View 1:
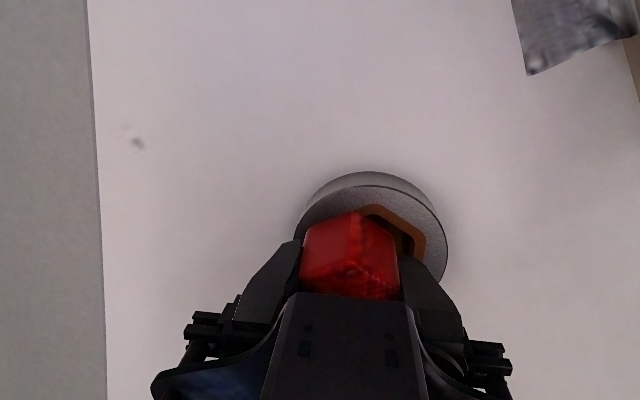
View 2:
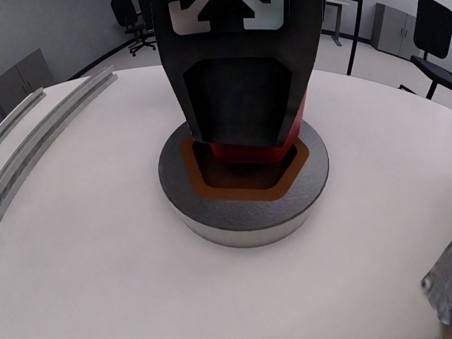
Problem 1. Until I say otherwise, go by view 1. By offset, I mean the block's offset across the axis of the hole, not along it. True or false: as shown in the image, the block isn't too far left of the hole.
False
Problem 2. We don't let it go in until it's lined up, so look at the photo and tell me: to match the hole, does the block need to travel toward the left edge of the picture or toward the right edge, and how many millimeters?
Toward the right edge, 9.2 mm
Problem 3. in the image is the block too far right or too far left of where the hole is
too far left
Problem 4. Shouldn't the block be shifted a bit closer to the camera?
No
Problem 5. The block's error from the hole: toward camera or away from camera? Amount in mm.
Toward camera, 3.1 mm.
